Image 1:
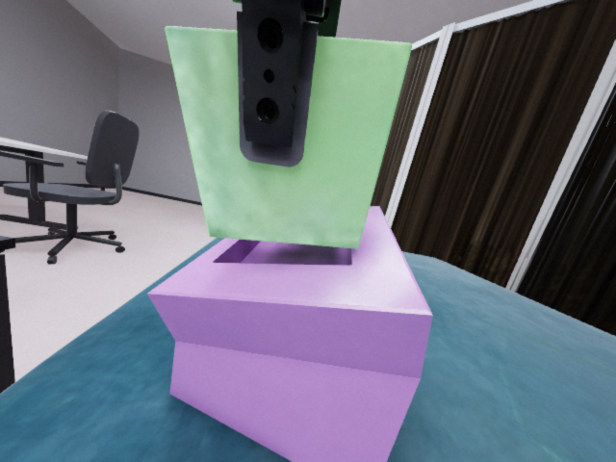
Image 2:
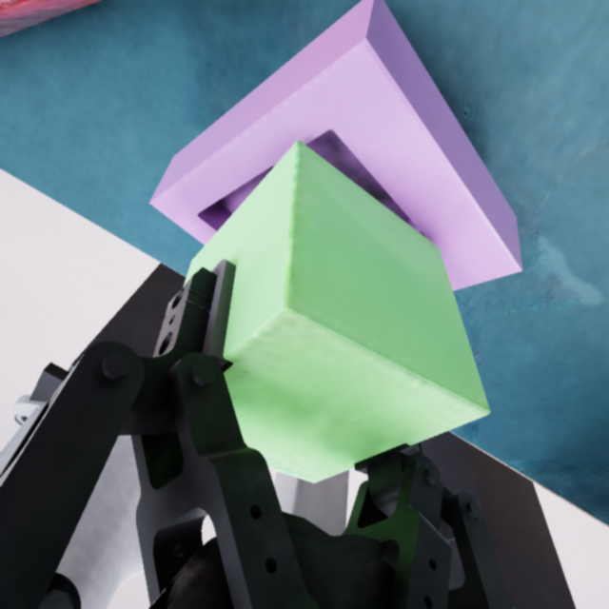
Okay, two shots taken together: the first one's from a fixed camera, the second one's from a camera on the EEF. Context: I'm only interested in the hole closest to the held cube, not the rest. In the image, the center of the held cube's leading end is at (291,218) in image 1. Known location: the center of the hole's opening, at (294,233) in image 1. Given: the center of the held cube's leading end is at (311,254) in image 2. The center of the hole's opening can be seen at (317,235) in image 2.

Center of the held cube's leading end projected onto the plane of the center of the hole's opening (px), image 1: (293,232)

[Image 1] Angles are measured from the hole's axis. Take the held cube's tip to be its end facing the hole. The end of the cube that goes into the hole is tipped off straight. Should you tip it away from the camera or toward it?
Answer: toward
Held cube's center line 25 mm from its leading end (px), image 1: (292,176)
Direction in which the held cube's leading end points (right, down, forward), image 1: [-0.07, 0.91, 0.41]
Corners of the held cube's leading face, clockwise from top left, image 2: (299,135), (439,247), (320,332), (191,260)
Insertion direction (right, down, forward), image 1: [0.12, 0.91, 0.39]
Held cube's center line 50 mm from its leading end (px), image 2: (306,360)
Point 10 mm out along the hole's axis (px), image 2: (313,254)
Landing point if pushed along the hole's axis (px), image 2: (316,235)

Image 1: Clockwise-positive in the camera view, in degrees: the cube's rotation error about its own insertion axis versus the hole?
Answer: -10°

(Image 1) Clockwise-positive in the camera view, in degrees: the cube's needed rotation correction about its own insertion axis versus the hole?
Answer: 10°
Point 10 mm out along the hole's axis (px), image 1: (291,218)

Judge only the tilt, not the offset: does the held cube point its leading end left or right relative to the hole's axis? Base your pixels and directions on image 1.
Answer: Left

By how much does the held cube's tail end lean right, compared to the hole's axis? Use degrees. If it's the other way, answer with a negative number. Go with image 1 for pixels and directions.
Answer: 11
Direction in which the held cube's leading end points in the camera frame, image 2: [0.04, -0.74, 0.67]
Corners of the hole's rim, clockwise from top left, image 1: (209,262), (266,217), (351,212), (351,265)
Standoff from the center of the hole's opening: 10 mm
